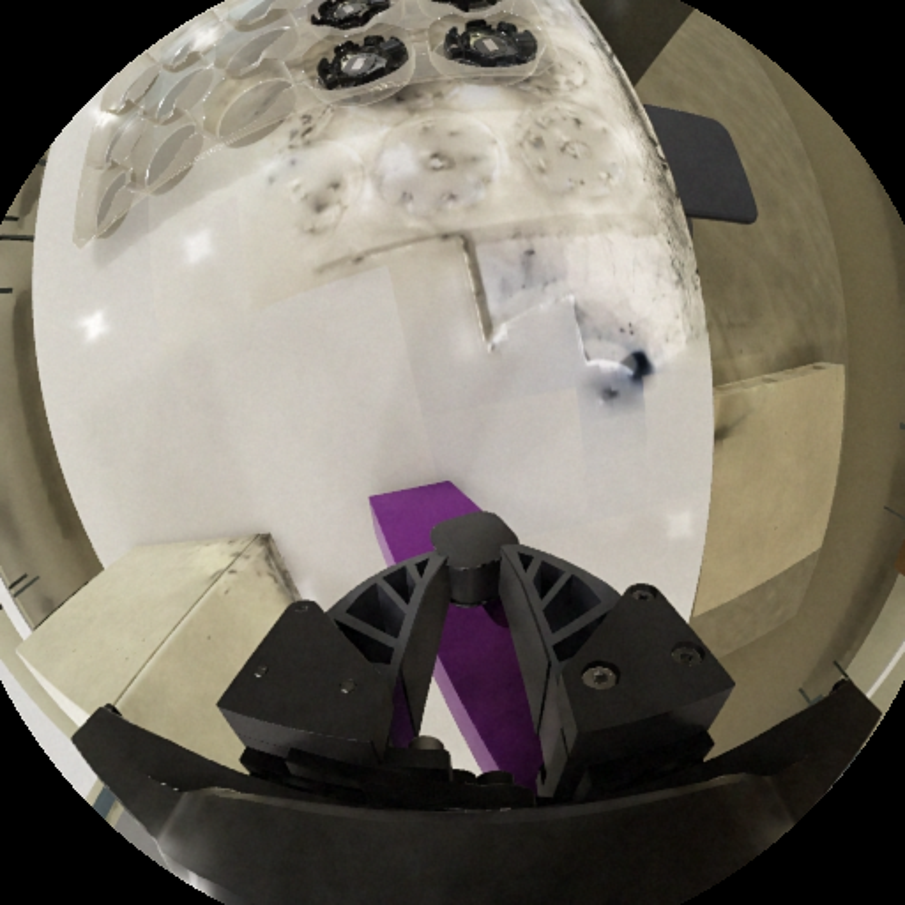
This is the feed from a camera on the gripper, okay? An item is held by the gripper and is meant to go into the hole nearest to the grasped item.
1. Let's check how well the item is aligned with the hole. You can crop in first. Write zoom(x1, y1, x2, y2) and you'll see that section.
zoom(340, 450, 640, 750)
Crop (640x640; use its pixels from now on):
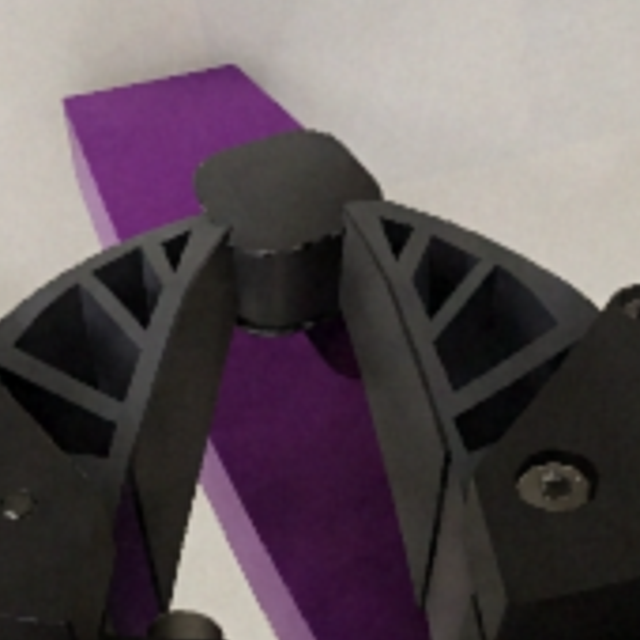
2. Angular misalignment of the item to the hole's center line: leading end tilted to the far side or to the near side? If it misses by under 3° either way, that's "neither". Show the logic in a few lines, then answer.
If it were straight, the item would be seen about 52° from end-on
It's seen about 43° from end-on
Its back end leans 52 - 43 = 9° to the near side, so its leading end points to the far side
Answer: Far side
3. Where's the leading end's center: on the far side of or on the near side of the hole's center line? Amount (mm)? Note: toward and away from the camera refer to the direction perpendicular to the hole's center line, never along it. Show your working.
Leading end at [289, 274], hole at [374, 326]
Gap along the axis ≈ 26.5 mm
Pushed straight in, it lands at [294, 378]
Its miss has a component of 50.5 px to the near side
Scale that way ≈ 3.33 px/mm
Offset = 50.5 / 3.33 = 15.2 mm
Answer: Near side, 15.2 mm
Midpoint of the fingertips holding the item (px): [287, 225]
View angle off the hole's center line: 48°
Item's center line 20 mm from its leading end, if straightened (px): [284, 178]
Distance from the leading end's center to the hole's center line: 22.2 mm
